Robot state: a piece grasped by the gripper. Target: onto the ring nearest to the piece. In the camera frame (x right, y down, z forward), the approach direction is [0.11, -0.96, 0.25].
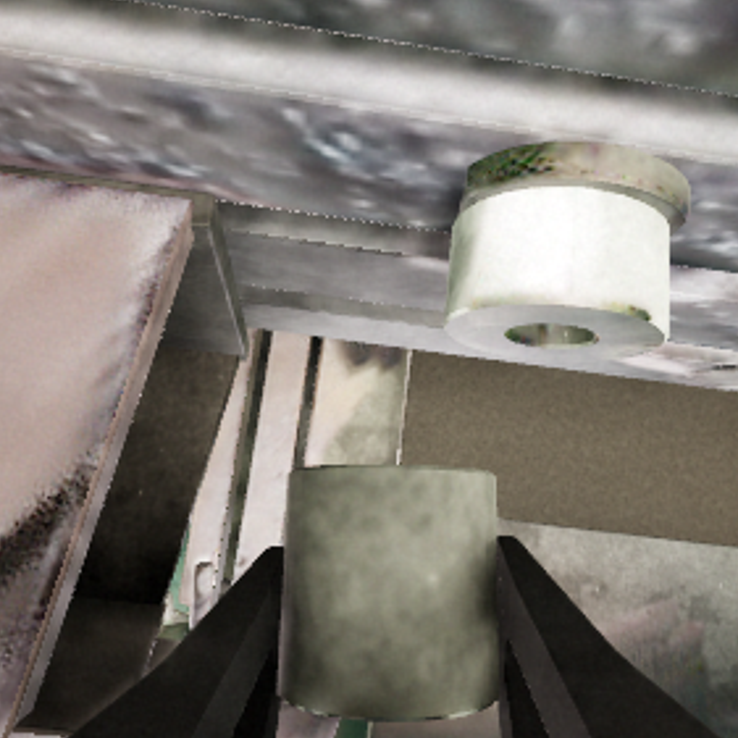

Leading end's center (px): [391, 472]
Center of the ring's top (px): [551, 337]
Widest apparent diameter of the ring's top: 225 px
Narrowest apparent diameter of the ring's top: 59 px
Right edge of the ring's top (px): [665, 346]
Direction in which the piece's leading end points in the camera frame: [0.02, -0.96, 0.26]
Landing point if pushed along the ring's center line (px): [409, 309]
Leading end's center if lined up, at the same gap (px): [542, 492]
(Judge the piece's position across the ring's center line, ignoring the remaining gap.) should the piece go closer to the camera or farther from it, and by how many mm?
farther from the camera, 11 mm
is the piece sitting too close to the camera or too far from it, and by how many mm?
too close to the camera, 11 mm
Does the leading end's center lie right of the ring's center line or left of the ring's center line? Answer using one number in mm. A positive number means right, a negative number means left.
-26
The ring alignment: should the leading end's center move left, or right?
Right
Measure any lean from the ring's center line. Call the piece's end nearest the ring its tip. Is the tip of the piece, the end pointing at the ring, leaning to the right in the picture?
No
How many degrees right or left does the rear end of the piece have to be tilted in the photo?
6° left.
